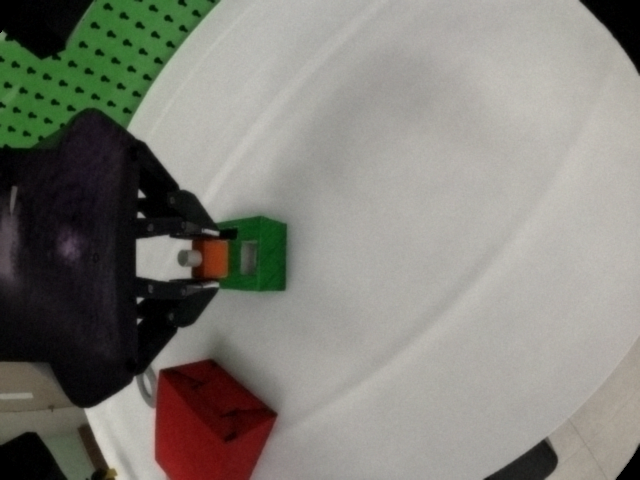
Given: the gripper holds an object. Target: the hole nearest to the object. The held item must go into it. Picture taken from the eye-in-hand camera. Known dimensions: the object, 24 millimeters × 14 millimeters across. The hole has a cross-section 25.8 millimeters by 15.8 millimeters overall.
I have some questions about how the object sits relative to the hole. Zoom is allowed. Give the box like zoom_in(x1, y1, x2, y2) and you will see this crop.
zoom_in(140, 200, 290, 350)
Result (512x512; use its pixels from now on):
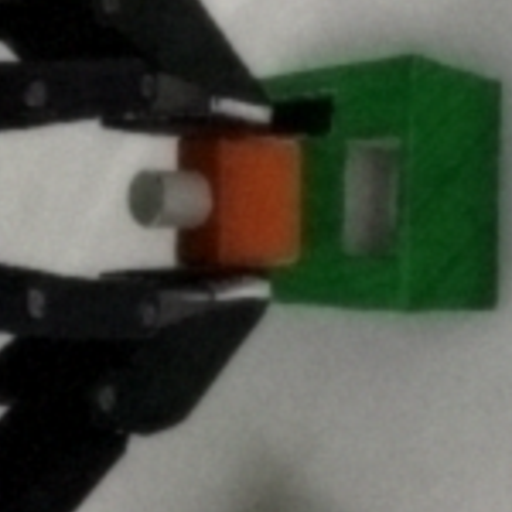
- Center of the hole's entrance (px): [368, 196]
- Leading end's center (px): [280, 201]
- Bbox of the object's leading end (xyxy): [256, 143, 305, 260]
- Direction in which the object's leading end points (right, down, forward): [0.34, 0.07, 0.94]
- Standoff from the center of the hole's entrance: 26.2 mm
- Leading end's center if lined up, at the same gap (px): [280, 186]
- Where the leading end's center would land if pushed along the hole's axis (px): [367, 210]
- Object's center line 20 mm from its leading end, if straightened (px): [201, 192]
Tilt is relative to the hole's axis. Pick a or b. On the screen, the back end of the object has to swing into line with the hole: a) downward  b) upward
b
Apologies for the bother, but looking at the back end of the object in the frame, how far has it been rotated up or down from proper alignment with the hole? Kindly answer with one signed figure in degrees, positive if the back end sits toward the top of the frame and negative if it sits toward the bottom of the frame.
-3°
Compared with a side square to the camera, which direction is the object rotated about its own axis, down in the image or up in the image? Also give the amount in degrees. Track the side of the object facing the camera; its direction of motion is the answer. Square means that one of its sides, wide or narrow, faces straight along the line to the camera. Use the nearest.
0°
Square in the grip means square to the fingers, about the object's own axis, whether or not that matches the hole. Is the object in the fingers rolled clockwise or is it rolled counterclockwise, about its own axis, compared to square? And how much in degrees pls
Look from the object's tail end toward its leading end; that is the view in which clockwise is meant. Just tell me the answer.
0°
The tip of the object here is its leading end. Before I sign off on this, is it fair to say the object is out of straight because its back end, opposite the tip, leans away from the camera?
No
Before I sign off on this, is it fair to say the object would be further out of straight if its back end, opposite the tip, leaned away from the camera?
No
